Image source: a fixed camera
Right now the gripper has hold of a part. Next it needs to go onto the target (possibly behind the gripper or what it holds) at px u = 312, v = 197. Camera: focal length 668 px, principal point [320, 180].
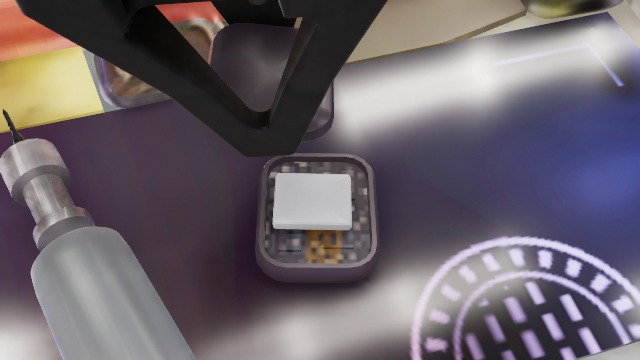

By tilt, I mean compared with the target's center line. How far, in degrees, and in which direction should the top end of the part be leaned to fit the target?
6° to the left
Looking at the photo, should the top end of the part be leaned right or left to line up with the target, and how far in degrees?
Left, 6°
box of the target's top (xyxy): [271, 170, 352, 226]
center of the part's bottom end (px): [270, 82]
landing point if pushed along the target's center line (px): [274, 157]
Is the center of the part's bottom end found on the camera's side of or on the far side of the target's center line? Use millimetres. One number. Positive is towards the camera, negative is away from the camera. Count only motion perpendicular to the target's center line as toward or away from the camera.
-16.4
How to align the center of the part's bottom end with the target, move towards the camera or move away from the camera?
towards
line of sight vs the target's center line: 35 deg
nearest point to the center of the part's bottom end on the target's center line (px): [314, 125]
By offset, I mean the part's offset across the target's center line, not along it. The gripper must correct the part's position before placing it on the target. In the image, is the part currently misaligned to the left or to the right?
To the left
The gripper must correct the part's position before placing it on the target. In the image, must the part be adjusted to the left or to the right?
To the right
